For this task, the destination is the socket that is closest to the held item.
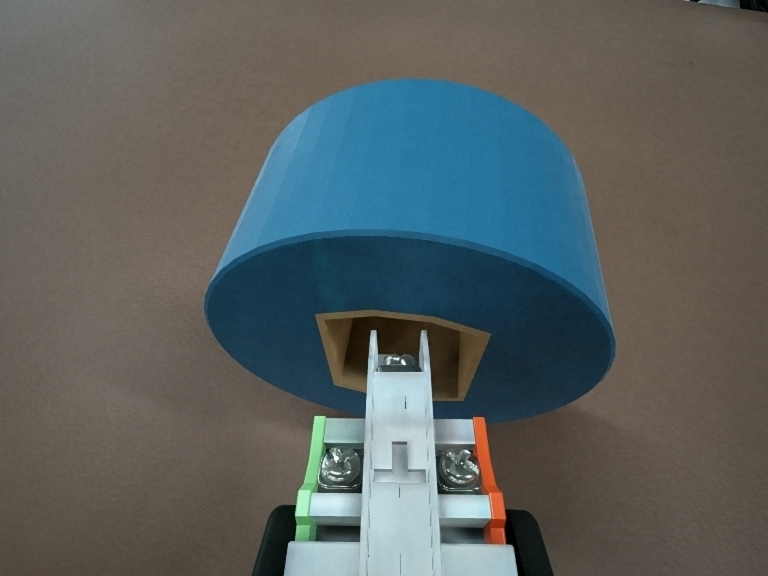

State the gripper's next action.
Tilt the held item's rear end 6° left and 4° farther from the camera, pivoting on its leading end. Move the held item 8 mm farther from the camera. Then slide it straight in.
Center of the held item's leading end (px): (398,369)
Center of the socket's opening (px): (399,363)
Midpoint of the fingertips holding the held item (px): (400,538)
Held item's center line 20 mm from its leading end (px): (398,465)
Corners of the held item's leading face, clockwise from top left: (370,326), (426,326), (419,401), (377,401)
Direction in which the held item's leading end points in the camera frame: [0.02, -0.78, 0.63]
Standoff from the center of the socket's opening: 5 mm
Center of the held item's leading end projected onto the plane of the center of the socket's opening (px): (401,347)
